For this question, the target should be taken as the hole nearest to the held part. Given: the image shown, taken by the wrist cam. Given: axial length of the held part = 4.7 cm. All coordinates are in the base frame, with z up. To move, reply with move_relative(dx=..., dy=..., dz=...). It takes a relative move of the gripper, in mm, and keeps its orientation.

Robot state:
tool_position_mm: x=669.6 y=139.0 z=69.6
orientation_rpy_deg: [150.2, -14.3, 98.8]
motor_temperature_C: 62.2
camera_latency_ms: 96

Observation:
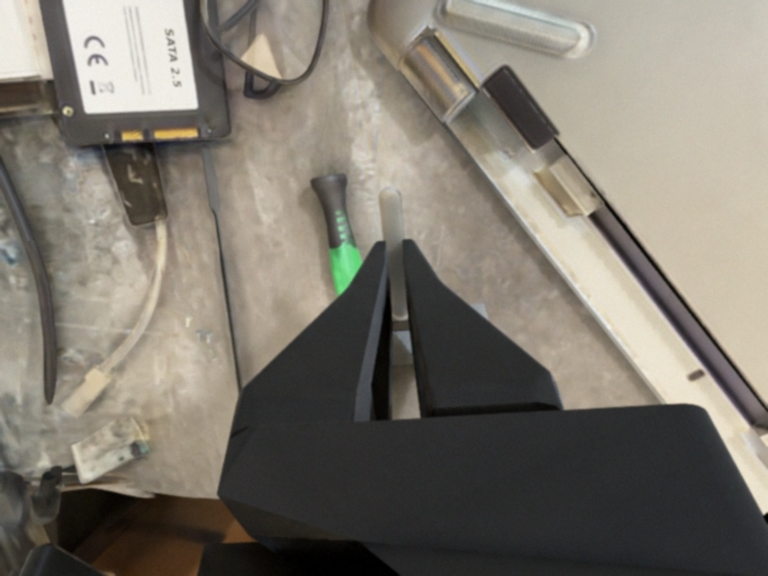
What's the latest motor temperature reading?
62.2 C
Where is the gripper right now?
x=669.6 y=139.0 z=69.6
